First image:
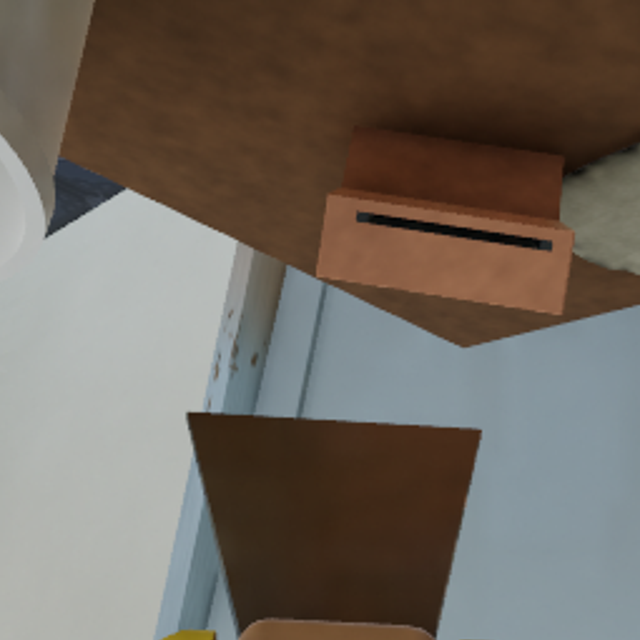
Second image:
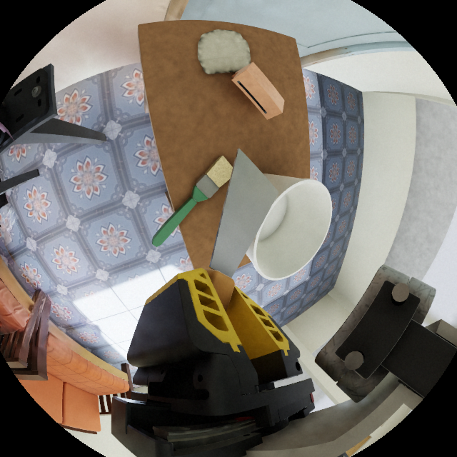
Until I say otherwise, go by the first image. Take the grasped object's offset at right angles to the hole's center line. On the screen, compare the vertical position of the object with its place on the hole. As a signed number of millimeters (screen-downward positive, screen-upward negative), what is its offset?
+27.1 mm
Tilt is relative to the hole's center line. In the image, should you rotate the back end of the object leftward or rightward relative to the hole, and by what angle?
Leftward, 5.8°
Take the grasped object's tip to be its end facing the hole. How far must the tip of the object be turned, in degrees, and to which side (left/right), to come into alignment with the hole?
5.8 degrees, right
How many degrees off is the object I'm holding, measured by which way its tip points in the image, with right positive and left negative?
-5.8°
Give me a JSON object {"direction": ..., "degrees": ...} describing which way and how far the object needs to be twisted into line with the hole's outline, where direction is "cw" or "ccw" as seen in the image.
{"direction": "cw", "degrees": 4.3}
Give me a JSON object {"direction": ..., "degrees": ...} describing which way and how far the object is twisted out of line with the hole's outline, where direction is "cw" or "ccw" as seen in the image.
{"direction": "ccw", "degrees": 4.3}
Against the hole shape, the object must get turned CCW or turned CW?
CW
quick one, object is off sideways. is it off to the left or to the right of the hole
to the left
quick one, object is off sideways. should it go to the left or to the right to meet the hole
to the right
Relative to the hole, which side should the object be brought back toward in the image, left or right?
Right
